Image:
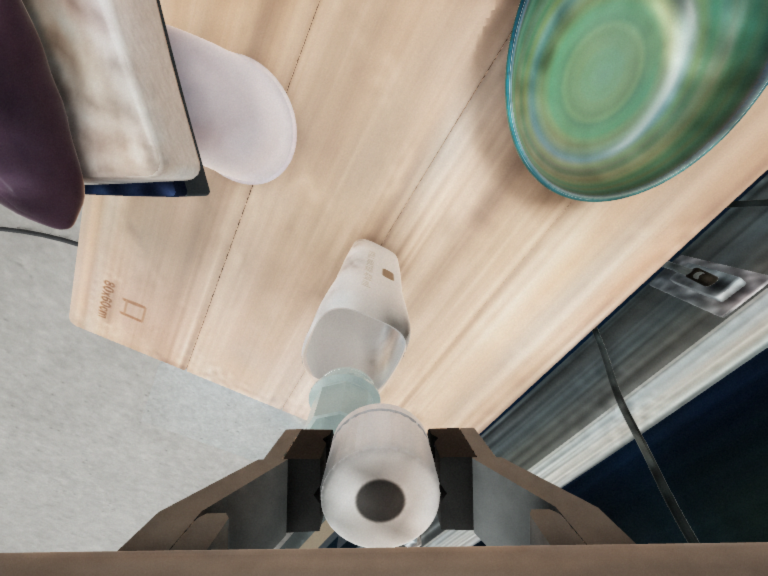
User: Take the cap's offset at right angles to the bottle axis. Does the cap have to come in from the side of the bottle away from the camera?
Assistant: No
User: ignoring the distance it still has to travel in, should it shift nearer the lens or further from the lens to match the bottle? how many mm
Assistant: further from the lens, 8.9 mm
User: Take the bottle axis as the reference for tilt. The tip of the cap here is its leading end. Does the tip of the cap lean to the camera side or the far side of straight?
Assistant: It leans to the far side, by 14°.
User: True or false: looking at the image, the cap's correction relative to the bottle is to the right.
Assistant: False
